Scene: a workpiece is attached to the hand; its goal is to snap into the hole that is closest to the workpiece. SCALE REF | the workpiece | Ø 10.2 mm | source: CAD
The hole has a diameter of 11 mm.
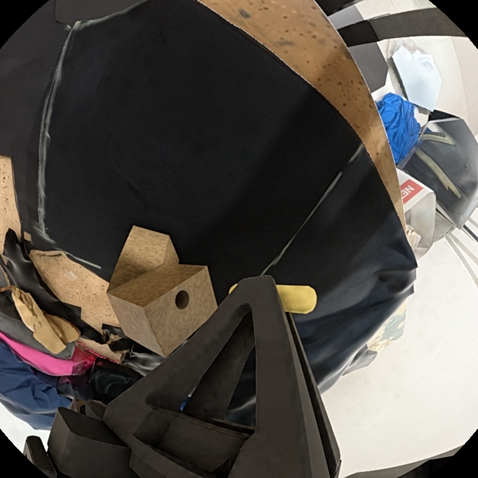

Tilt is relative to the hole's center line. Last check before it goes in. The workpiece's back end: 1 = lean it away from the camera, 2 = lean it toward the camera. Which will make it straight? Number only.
1
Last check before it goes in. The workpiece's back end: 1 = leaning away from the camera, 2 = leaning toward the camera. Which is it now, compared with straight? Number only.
2
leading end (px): (232, 293)
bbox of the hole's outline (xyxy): [175, 290, 189, 309]
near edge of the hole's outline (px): (175, 298)
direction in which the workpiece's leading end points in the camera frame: [-0.79, 0.07, 0.61]
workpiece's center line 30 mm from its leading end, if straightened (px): (295, 299)
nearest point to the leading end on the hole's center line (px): (231, 309)
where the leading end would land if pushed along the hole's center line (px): (183, 286)
